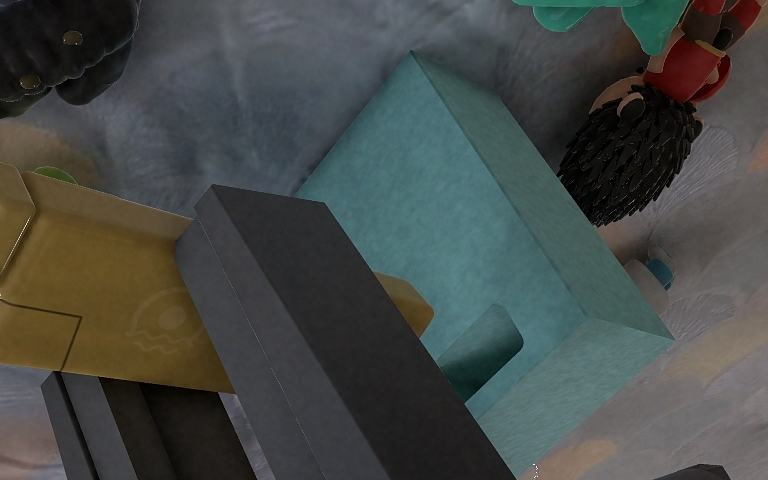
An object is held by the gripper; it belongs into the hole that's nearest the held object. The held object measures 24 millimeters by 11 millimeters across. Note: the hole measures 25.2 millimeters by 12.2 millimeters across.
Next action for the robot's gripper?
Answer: Roll the object 13° clockwise, as seen from its back end. Then push it straight in.
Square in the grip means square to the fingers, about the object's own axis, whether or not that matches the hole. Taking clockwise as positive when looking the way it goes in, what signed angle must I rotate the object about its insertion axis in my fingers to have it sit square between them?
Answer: 16°
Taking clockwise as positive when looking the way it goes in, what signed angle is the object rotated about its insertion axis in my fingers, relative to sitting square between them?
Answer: -16°
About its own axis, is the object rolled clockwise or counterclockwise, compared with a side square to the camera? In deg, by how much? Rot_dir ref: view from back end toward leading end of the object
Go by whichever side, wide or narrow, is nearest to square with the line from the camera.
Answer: clockwise, 30°
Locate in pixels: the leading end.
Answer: (390, 346)
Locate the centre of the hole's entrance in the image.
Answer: (471, 360)
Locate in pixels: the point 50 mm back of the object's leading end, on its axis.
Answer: (157, 298)
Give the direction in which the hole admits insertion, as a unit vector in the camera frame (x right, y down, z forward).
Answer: [0.71, 0.21, 0.67]
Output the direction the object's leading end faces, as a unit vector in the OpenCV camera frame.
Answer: [0.69, 0.22, 0.69]
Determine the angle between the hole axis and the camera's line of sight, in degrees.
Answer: 41°
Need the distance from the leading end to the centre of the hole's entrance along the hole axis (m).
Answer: 0.0232 m
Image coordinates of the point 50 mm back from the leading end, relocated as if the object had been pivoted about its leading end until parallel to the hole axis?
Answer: (151, 301)
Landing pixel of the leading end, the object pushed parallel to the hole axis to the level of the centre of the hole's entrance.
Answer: (471, 362)
